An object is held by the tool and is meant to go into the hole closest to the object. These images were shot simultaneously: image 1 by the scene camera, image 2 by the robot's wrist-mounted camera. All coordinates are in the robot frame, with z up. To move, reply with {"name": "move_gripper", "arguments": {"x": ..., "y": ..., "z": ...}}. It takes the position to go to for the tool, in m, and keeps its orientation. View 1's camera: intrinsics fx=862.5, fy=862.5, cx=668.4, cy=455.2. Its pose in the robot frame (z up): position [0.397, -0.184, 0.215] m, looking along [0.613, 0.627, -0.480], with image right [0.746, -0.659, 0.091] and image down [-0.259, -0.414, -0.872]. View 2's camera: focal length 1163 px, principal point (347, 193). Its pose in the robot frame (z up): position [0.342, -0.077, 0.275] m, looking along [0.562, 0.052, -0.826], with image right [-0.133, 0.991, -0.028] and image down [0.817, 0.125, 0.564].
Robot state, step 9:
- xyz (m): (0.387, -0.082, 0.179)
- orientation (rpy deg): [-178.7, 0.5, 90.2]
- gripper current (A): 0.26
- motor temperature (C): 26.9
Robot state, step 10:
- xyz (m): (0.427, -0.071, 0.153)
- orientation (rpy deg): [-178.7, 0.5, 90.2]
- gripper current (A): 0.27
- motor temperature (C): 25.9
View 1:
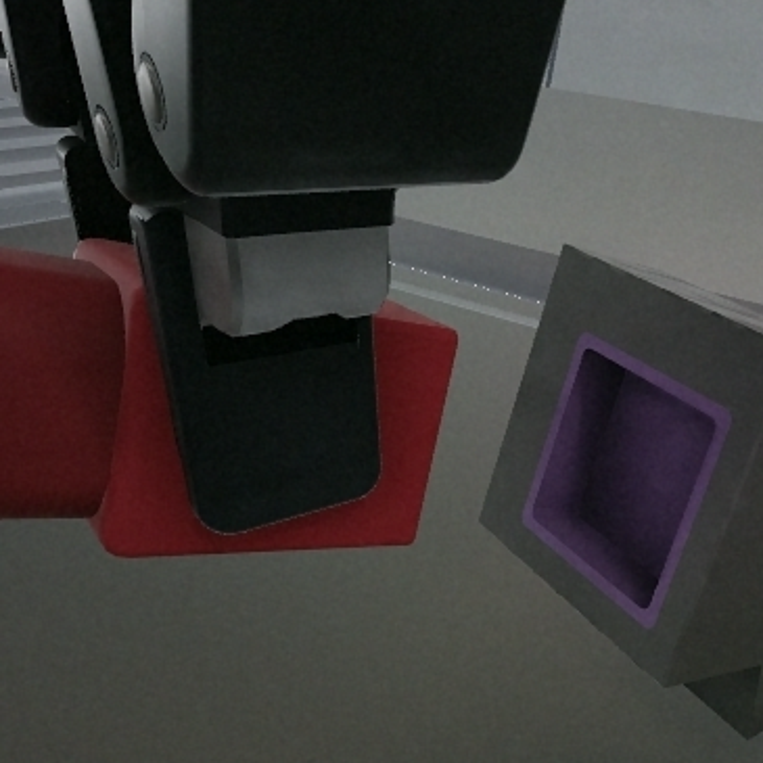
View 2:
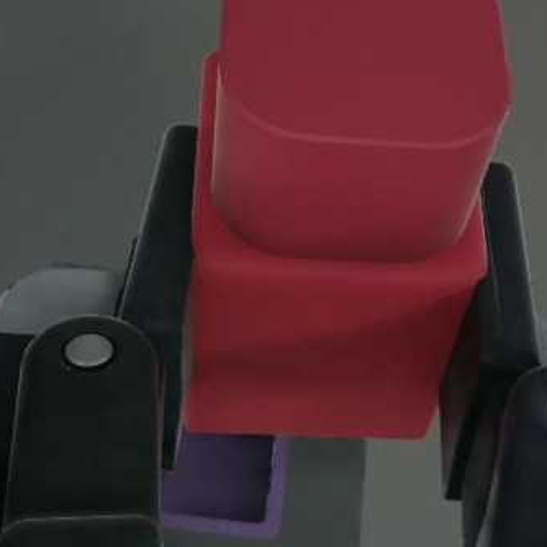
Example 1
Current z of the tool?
0.153 m
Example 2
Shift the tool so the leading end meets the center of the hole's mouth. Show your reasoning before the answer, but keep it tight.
Now at (0.427, -0.071, 0.153)
Move by (0.031, -0.018, -0.012)
x: 0.427 + 0.031 = 0.458
y: -0.071 - 0.018 = -0.089
z: 0.153 - 0.012 = 0.141
=> {"name": "move_gripper", "arguments": {"x": 0.458, "y": -0.089, "z": 0.141}}
